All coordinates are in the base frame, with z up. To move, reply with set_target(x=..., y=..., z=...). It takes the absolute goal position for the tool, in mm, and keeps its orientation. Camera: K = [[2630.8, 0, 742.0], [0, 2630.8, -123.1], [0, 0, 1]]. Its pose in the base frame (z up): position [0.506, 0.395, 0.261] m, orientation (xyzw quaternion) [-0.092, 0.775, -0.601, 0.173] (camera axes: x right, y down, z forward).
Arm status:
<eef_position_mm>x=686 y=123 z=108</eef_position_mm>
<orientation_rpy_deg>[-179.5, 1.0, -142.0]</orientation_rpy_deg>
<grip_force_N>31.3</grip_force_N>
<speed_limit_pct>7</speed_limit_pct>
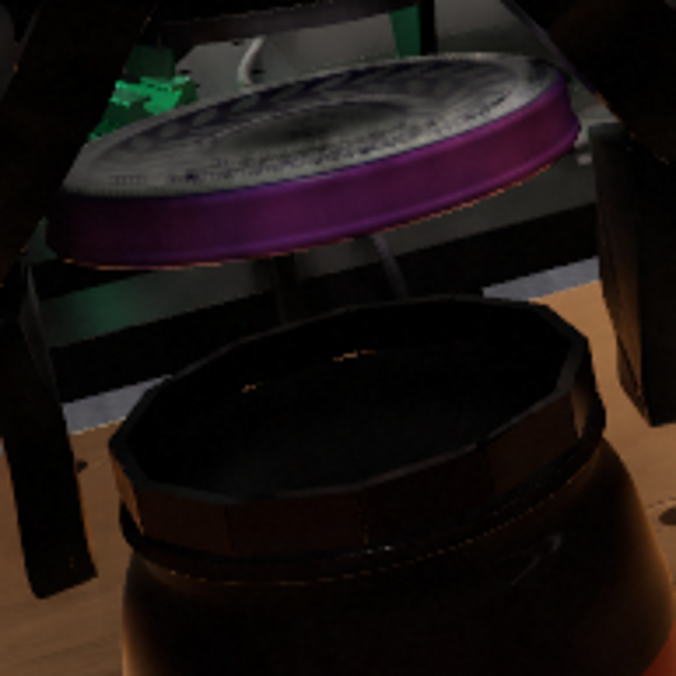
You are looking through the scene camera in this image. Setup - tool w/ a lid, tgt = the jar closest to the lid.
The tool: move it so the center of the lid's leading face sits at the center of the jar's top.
set_target(x=684, y=128, z=82)
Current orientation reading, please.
[-179.5, 1.0, -142.0]
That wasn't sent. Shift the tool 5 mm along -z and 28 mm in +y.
set_target(x=686, y=151, z=103)
